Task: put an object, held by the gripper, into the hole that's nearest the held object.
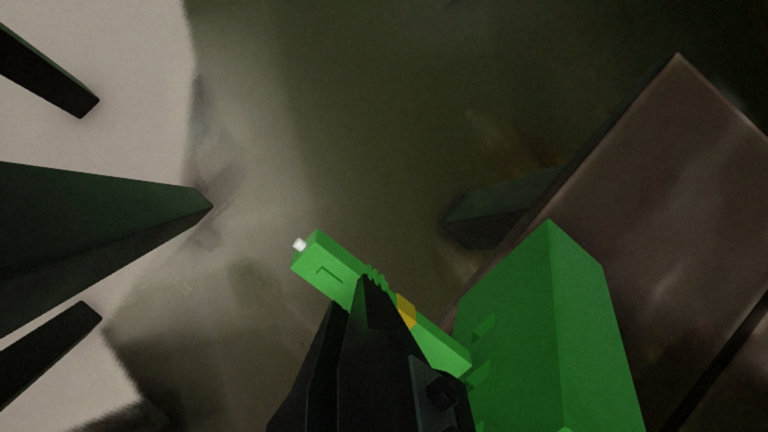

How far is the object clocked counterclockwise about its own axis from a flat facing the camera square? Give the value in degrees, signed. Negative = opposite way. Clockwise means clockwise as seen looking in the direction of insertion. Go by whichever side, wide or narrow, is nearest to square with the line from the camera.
-26
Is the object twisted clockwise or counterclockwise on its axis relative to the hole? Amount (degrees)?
5° counterclockwise
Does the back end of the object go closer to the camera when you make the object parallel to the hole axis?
No
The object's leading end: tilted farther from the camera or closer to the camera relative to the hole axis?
Farther
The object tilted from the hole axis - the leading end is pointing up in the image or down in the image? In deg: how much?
3° up
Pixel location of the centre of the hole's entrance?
(476, 377)
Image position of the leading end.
(461, 367)
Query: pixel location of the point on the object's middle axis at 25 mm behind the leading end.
(386, 310)
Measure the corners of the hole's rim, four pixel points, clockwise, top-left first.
(465, 379), (490, 357), (488, 376), (462, 398)
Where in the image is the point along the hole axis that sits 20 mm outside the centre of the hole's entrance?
(415, 324)
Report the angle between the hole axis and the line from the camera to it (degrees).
70
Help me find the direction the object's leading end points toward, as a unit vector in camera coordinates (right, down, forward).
[0.74, 0.60, 0.30]
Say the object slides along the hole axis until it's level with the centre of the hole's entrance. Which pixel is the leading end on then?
(473, 377)
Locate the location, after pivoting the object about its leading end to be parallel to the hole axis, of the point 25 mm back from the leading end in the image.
(385, 301)
